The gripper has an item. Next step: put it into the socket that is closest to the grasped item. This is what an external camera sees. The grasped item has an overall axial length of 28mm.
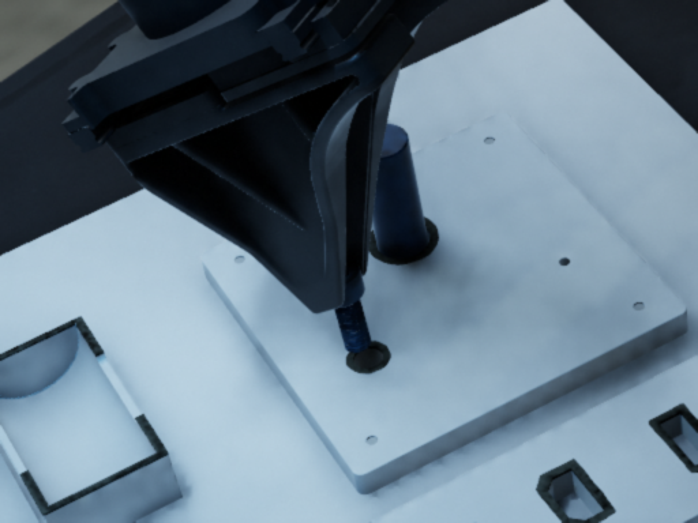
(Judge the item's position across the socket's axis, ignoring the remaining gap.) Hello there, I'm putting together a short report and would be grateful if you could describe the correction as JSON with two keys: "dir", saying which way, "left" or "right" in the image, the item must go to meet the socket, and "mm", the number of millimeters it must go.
{"dir": "right", "mm": 2.0}
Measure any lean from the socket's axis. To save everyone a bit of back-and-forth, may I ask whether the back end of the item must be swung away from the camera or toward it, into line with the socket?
Toward
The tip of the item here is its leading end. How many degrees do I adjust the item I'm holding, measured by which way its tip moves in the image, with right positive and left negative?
-2°
